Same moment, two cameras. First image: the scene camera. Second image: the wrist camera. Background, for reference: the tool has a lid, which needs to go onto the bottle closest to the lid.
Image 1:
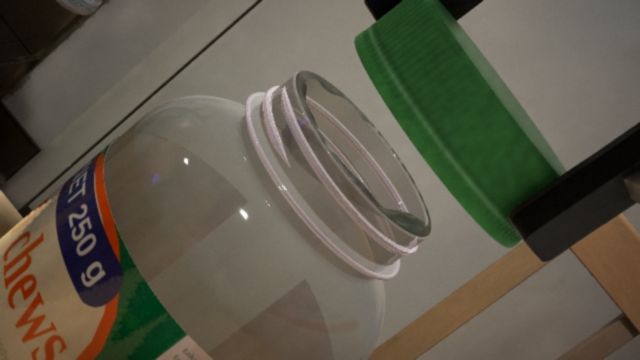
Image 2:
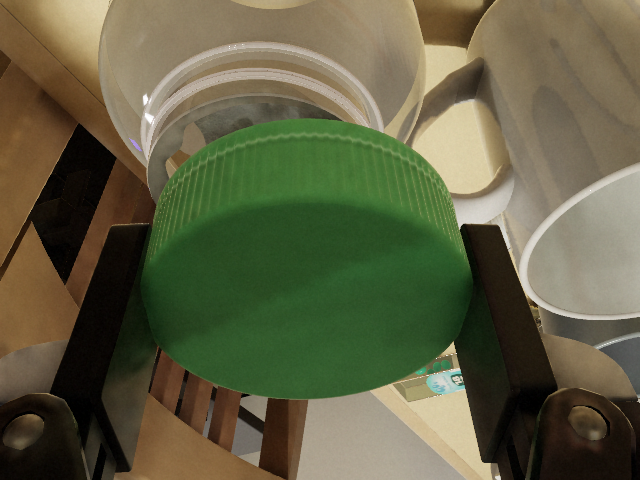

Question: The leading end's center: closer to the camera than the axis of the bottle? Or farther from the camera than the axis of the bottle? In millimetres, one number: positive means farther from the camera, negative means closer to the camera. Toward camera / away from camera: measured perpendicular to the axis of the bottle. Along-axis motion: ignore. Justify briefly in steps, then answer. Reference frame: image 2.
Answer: Image 2: leading end at (306, 241), bottle at (263, 187)
Image 1: leading end at (434, 141), bottle at (365, 152)
Let g be the gap along the axis, d the offset away from image 2's camera, and s the offset to the right in image 2
s ≈ 8.6 mm
In image 2 it looks 10.3 mm out along the axis: 0.72 g + 0.7 d - 0.03 s = 10.3
In image 1 it looks 13.6 mm out along the axis: 0.97 g - 0.22 d - 0.12 s = 13.6
Solving: g = 15.0 mm, d = -0.4 mm
Final answer: -0.4
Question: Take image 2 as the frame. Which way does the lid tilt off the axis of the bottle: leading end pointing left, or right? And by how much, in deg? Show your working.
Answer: Leading end at (306, 241)
10 mm back along its center line: (307, 279)
If it were straight, that would be at (307, 282)
The difference has a component of 0.6 px left
At about 5.34 px/mm, that's 0.6 / 5.34 = 0.1 mm
Its back end leans asin(0.1 / 10) = 1° that way, so its leading end points right
Final answer: 1° right
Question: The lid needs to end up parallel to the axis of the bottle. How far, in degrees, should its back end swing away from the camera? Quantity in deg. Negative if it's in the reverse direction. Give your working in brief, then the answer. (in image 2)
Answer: If it were straight, the lid would be seen about 51° from end-on
It's seen about 46° from end-on
Its back end leans 51 - 46 = 5° closer to the camera, so its leading end points farther from the camera
Final answer: 5
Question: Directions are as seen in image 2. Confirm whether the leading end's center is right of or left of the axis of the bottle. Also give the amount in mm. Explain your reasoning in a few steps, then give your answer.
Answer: Leading end at (306, 241), bottle at (263, 187)
Gap along the axis ≈ 15.1 mm
Pushed straight on, it lands at (303, 186)
Its miss has a component of 40.2 px right
Scale that way ≈ 4.7 px/mm
Offset = 40.2 / 4.7 = 8.6 mm
Final answer: 8.6 mm right
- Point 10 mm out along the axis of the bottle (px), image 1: (398, 126)
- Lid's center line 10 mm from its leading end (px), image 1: (470, 115)
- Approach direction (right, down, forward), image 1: [-0.75, 0.59, 0.29]
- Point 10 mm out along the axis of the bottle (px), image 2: (263, 223)
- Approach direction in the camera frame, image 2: [-0.04, -0.77, 0.63]
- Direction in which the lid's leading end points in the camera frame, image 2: [-0.04, -0.72, 0.69]
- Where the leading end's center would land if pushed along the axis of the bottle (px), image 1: (382, 181)
